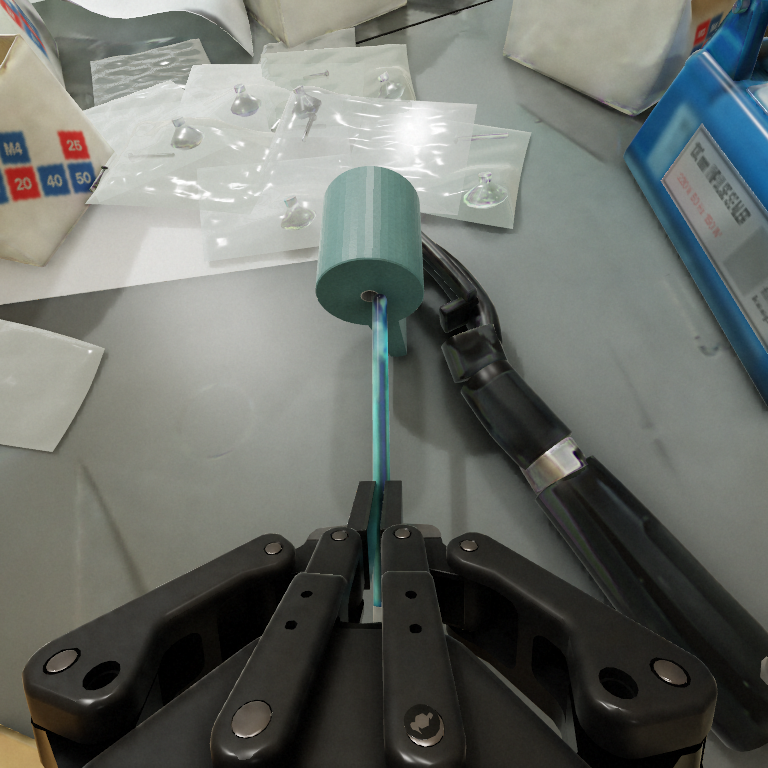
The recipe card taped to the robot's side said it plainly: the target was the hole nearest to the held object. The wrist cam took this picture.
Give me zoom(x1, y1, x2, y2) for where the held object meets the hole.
zoom(320, 280, 420, 380)
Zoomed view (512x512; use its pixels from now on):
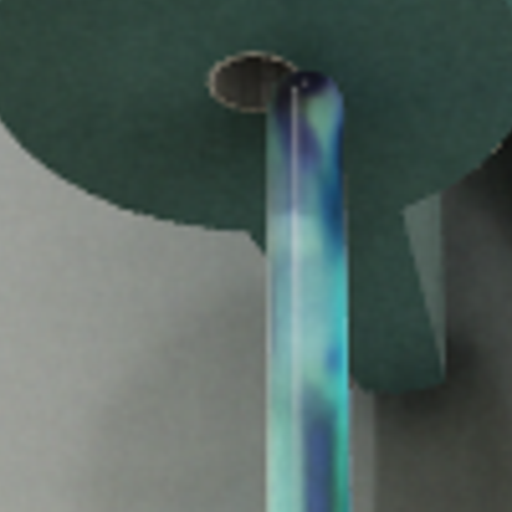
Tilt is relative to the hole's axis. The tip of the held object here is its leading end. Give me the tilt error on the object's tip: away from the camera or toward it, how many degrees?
Toward the camera, 5°
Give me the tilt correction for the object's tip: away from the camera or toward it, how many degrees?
Away from the camera, 5°
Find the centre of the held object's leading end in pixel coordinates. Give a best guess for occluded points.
(305,86)
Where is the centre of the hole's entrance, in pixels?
(256,83)
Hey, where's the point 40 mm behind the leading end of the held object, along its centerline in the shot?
(309,481)
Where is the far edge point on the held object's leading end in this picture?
(304,105)
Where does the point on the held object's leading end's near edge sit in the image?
(305,66)
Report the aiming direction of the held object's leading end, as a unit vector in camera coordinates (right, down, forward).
[-0.01, -0.94, 0.34]
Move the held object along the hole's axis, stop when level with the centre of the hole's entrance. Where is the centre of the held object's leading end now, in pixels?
(305,83)
